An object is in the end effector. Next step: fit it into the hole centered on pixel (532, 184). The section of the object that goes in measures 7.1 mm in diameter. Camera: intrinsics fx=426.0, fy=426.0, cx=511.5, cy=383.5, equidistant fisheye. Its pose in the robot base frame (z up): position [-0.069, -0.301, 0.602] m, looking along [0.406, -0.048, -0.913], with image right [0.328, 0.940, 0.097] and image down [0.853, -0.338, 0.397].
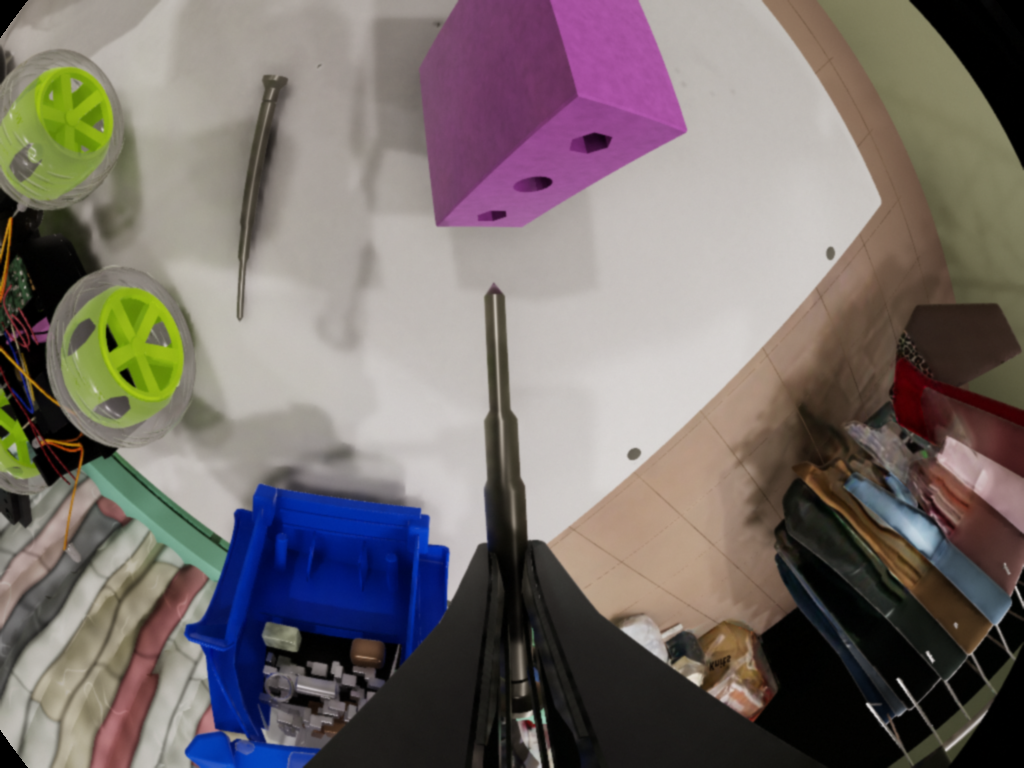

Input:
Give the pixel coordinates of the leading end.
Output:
[493, 282]
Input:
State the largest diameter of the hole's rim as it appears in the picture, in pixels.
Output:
39
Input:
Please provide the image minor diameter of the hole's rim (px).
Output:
15
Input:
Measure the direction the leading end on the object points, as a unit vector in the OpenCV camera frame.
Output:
[-0.05, -1.00, -0.01]
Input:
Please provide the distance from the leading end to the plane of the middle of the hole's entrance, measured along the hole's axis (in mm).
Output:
20.2
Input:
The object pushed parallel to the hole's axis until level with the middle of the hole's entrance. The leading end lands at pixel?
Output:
[480, 196]
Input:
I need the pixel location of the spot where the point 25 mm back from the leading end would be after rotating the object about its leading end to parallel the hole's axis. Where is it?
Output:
[510, 397]
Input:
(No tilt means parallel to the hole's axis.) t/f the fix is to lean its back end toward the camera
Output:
false
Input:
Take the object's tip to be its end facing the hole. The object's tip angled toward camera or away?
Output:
away
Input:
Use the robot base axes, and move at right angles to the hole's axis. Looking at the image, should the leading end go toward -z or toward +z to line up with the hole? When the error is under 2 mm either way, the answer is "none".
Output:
+z
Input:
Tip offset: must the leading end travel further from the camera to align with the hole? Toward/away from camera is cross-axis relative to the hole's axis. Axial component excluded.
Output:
No
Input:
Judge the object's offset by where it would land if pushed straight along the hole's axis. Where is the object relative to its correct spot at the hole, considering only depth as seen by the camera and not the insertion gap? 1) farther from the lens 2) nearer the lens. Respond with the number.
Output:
1
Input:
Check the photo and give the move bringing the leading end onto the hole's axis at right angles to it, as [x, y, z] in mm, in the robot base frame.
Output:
[1.4, 11.4, 2.9]
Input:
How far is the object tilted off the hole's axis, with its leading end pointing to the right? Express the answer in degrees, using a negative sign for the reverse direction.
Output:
5
